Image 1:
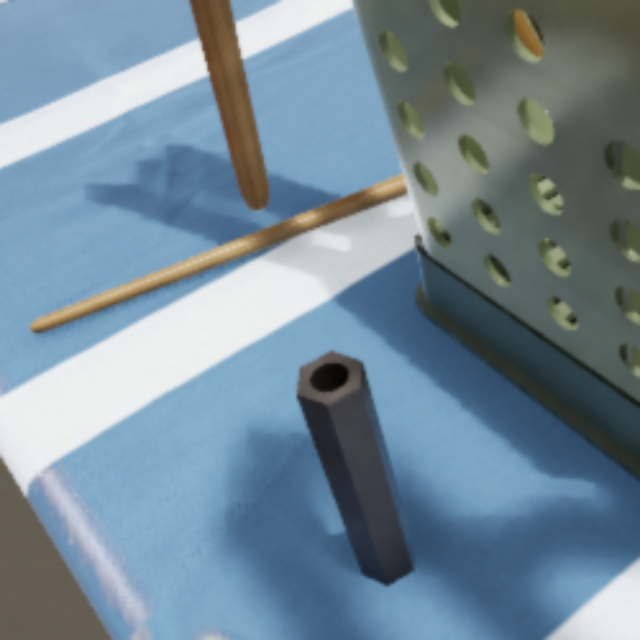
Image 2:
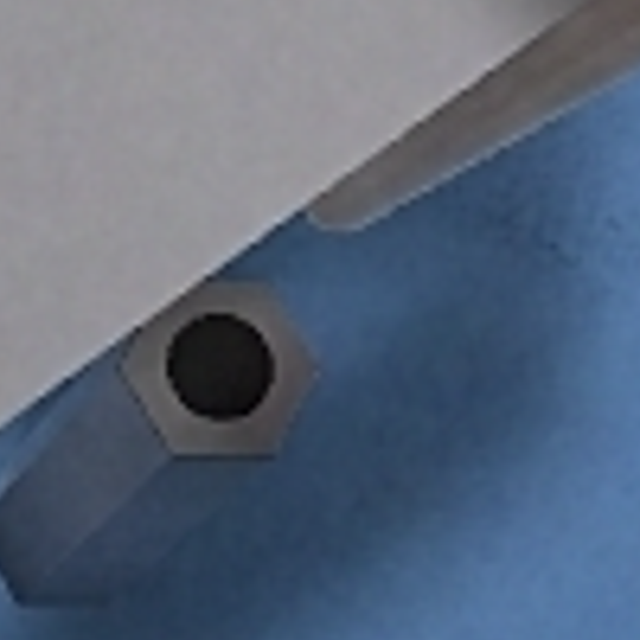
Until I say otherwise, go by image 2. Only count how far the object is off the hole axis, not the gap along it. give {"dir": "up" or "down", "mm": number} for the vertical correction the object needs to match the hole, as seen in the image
{"dir": "down", "mm": 2}
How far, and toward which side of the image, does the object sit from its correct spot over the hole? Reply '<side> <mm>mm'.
left 1mm
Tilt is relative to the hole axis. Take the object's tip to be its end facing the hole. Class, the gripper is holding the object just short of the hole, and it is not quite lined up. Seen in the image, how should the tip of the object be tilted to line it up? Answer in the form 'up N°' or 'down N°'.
down 4°
